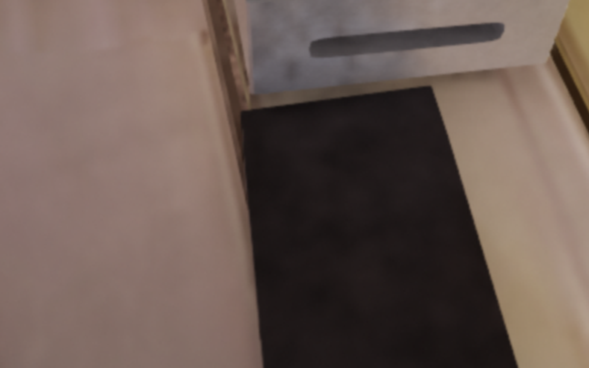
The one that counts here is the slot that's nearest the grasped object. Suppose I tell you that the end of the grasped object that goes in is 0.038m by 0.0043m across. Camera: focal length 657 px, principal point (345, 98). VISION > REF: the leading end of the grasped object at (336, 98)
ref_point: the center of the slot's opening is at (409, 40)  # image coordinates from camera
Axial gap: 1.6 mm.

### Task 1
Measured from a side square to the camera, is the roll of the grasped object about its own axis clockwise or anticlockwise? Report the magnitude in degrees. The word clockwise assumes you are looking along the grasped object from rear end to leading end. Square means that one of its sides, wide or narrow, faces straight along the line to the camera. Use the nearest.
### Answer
5° clockwise
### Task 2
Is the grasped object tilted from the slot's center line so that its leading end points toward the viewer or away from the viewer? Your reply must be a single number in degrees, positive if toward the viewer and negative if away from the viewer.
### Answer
2
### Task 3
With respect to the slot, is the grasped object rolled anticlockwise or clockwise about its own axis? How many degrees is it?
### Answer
6° anticlockwise
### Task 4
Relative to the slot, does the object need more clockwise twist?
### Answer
Yes.
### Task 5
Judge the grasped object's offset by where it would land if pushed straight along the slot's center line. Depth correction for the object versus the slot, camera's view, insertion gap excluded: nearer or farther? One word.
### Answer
nearer
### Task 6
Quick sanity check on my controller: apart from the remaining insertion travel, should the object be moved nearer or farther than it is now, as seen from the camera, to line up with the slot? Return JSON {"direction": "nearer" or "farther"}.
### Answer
{"direction": "nearer"}
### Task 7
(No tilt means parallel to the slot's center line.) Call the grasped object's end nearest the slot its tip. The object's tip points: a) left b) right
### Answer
b
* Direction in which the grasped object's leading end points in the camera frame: [-0.16, -0.74, 0.65]
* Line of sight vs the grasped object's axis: 49°
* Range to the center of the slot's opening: 12.6 cm
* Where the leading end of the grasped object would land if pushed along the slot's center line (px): (335, 93)
